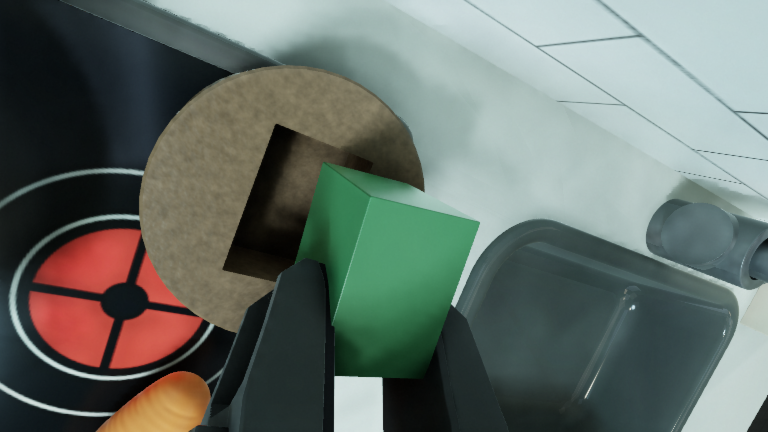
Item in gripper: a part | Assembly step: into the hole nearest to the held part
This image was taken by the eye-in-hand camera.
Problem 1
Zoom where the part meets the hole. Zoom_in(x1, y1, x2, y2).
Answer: zoom_in(100, 0, 490, 390)
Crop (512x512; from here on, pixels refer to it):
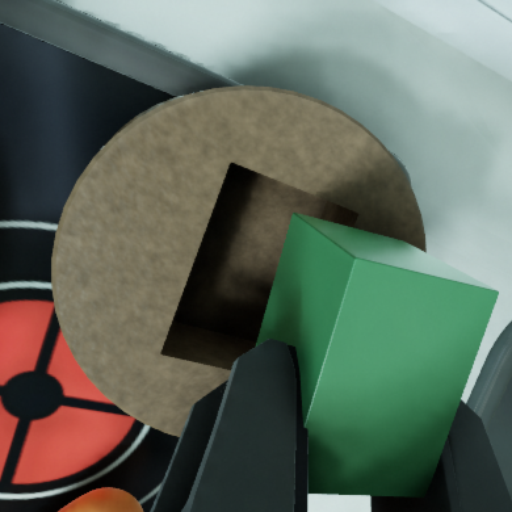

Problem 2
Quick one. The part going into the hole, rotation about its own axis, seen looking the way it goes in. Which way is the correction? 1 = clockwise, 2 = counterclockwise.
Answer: 1

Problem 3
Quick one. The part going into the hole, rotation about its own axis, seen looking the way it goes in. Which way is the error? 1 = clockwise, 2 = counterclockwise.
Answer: 2

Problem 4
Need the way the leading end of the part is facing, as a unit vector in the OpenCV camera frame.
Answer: [-0.37, -0.29, 0.88]

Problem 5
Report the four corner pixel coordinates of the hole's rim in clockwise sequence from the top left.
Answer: (230, 161), (359, 213), (290, 383), (160, 354)

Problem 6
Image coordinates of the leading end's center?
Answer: (325, 312)

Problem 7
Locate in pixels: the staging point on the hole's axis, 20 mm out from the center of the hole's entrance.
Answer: (285, 314)

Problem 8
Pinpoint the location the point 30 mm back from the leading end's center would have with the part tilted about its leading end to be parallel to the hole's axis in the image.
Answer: (379, 371)

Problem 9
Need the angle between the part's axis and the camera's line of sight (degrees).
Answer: 26°

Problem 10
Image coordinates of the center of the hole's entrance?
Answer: (262, 281)

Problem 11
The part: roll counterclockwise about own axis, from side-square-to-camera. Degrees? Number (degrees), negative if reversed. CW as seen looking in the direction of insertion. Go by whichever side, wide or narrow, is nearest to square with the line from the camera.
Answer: 35

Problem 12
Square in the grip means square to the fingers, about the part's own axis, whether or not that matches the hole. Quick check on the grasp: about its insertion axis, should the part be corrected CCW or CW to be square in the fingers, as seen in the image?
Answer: CW

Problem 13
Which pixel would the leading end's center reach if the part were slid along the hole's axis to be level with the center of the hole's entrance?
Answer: (323, 309)

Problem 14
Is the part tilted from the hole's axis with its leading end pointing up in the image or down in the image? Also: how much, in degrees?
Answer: 0°

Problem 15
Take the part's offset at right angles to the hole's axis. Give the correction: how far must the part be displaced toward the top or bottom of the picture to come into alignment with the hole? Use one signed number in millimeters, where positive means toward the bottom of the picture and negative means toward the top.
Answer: -7.8 mm

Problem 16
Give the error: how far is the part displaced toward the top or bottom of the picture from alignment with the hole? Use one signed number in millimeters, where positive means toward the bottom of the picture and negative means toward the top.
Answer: +7.8 mm
